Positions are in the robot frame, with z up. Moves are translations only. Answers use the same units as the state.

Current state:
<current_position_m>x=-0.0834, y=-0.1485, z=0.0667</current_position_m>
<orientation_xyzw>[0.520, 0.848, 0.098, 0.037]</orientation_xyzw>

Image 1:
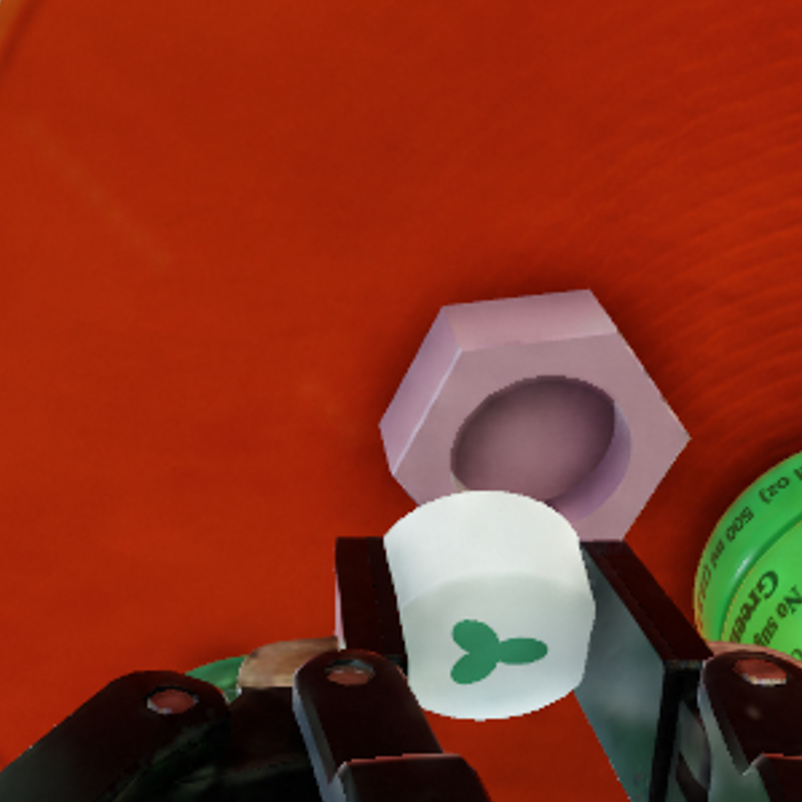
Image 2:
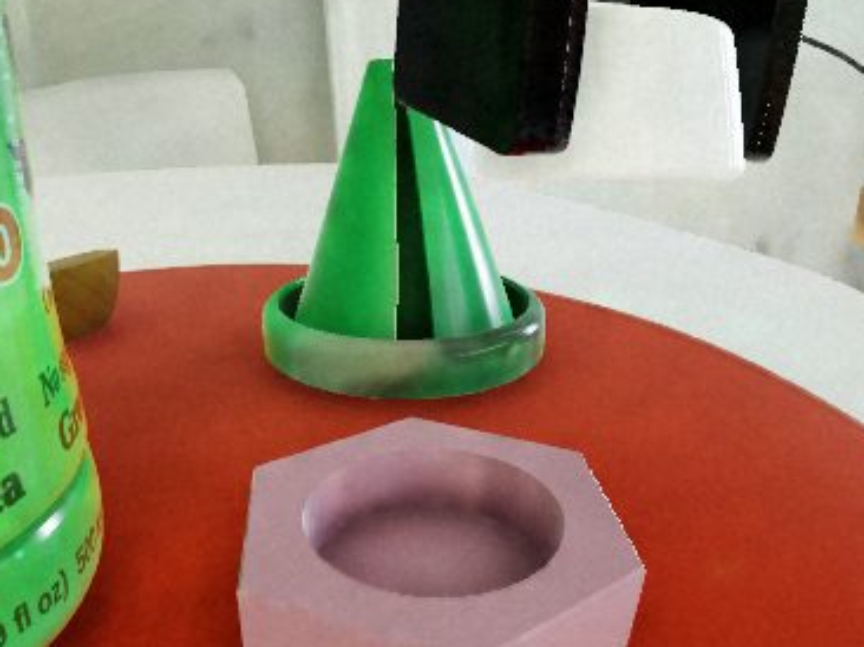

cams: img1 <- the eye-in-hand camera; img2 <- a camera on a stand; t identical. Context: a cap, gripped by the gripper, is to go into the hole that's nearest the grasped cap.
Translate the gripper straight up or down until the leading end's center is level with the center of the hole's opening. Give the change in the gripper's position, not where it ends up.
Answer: x=0.0000, y=0.0000, z=-0.0395
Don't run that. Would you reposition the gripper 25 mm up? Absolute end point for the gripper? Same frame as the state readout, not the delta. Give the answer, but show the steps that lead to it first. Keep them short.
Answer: Now at x=-0.0834, y=-0.1485, z=0.0667
Move by x=0.0000, y=0.0000, z=0.0250
x: -0.0834 + 0.0000 = -0.0834
y: -0.1485 + 0.0000 = -0.1485
z: 0.0667 + 0.0250 = 0.0917
Final answer: x=-0.0834, y=-0.1485, z=0.0917
